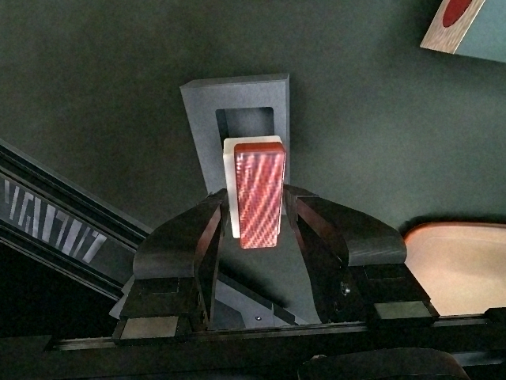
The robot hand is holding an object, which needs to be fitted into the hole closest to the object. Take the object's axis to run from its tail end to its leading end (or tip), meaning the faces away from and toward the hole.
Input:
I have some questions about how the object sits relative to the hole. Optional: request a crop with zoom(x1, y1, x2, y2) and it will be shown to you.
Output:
zoom(160, 70, 350, 260)
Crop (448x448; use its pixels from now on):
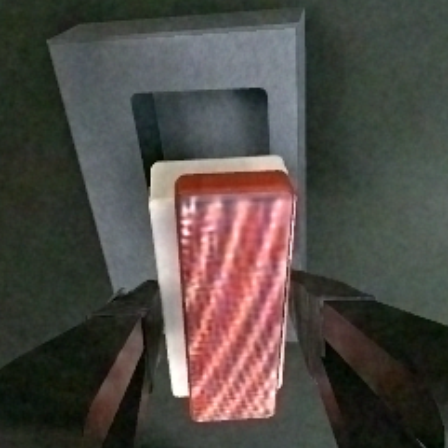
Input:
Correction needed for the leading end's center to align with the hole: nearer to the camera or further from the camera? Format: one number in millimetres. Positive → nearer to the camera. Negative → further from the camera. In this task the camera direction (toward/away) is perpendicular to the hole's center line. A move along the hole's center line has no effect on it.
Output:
10
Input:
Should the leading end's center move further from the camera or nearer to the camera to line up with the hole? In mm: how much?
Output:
10 mm nearer
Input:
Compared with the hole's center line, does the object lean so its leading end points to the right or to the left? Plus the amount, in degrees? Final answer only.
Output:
16° left
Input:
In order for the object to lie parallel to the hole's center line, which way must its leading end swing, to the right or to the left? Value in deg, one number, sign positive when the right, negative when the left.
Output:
16
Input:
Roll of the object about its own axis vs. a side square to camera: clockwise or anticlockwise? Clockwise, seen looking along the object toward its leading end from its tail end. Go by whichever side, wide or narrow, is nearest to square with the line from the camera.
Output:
Clockwise
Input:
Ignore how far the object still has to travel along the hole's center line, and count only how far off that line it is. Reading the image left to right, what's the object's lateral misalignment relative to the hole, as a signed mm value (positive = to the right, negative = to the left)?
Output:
+8 mm
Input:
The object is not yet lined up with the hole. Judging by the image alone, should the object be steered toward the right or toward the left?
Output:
Toward the left
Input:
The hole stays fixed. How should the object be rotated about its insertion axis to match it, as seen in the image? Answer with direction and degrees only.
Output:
counterclockwise 5 degrees
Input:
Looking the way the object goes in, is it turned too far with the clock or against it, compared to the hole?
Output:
With it
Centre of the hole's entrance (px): [211, 214]
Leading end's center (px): [220, 264]
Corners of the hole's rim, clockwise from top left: [129, 93], [267, 87], [277, 312], [170, 307]
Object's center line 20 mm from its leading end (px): [225, 309]
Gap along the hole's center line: 8 mm
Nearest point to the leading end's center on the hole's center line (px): [204, 228]
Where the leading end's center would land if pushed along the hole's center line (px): [225, 249]
